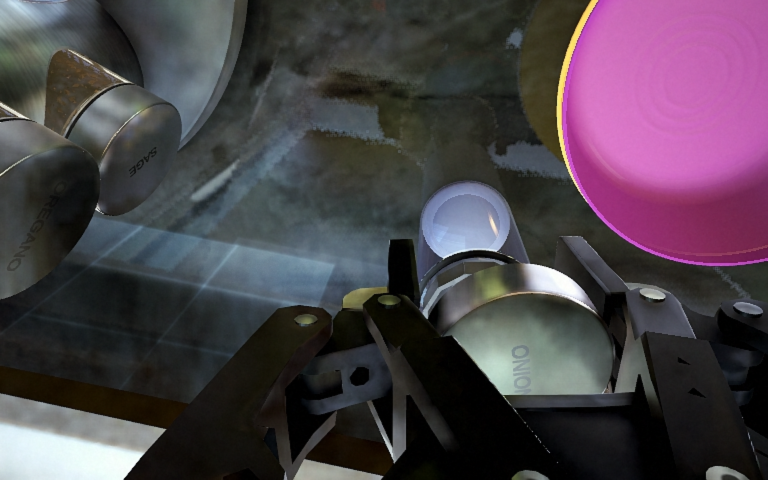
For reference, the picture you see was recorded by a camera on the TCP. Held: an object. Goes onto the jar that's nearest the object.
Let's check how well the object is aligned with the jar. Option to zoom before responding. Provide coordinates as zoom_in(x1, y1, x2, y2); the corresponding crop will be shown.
zoom_in(270, 70, 680, 480)
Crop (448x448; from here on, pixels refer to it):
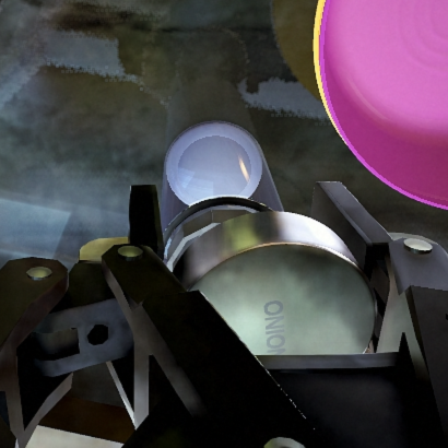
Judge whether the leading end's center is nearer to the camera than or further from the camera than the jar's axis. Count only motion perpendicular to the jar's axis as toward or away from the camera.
Nearer
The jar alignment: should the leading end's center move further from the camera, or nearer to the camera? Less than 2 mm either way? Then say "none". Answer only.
Further
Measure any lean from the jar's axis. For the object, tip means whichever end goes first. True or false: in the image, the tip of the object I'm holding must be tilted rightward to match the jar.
True
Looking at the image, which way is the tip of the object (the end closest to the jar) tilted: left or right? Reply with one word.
left
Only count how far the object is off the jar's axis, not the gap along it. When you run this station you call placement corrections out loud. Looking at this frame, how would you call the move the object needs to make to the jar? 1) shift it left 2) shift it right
1
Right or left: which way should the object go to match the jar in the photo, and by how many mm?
Left, 7.3 mm
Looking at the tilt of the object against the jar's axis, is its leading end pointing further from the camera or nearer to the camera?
Nearer
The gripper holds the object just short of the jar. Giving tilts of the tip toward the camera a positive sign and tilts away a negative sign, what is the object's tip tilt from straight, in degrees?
+3°
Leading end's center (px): [261, 294]
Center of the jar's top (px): [229, 278]
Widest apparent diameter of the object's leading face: 192 px
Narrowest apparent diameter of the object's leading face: 153 px
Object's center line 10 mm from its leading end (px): [271, 322]
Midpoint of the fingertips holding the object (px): [230, 212]
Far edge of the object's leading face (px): [271, 365]
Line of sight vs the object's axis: 38°
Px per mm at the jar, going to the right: 3.4
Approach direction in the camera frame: [0.09, -0.40, 0.91]
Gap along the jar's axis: 35.1 mm
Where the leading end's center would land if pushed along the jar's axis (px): [245, 224]
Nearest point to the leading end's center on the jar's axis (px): [239, 356]
